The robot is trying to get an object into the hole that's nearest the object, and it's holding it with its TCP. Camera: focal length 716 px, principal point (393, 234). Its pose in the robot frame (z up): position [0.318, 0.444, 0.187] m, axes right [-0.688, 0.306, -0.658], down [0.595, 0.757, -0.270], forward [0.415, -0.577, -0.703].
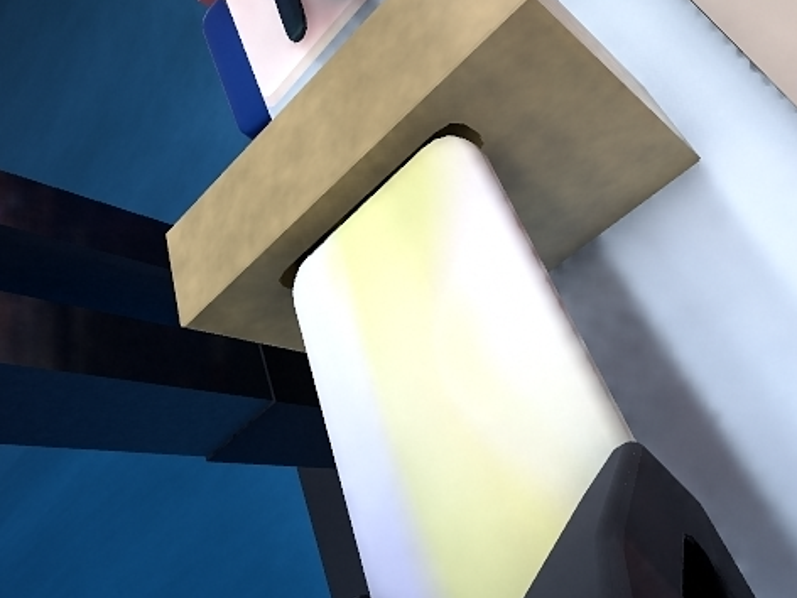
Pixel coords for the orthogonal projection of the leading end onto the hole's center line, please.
(382, 232)
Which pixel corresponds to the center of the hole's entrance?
(376, 215)
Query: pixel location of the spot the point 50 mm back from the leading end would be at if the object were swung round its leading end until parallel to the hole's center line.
(456, 419)
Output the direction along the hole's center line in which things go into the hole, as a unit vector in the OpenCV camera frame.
[-0.31, -0.76, 0.58]
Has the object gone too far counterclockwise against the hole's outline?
Yes
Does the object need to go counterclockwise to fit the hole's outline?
No
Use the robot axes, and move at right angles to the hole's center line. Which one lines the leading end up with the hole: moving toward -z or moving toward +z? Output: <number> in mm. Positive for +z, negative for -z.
-8.7
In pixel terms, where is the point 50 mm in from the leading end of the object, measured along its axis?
(453, 421)
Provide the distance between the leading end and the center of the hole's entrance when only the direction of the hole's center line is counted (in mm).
4.9 mm
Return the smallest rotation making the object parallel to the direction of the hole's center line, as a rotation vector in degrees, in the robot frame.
[0, 0, 1]
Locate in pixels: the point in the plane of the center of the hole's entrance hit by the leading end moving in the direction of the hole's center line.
(366, 188)
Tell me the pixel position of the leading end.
(372, 205)
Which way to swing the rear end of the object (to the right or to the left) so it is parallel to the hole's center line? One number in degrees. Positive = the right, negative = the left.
+1
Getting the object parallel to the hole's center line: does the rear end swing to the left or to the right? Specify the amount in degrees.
Right, 1 deg
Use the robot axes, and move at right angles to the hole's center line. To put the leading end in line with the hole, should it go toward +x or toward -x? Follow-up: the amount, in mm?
+x, 5.4 mm
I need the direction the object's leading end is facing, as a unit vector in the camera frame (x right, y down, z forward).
[-0.29, -0.77, 0.57]
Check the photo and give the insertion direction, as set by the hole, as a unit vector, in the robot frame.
[0.00, -1.00, 0.00]
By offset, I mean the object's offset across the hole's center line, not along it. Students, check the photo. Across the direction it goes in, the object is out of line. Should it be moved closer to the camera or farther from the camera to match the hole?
Farther
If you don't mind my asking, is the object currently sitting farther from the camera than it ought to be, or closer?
closer
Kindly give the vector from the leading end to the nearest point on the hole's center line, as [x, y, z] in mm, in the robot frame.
[5.4, 0.0, -8.7]
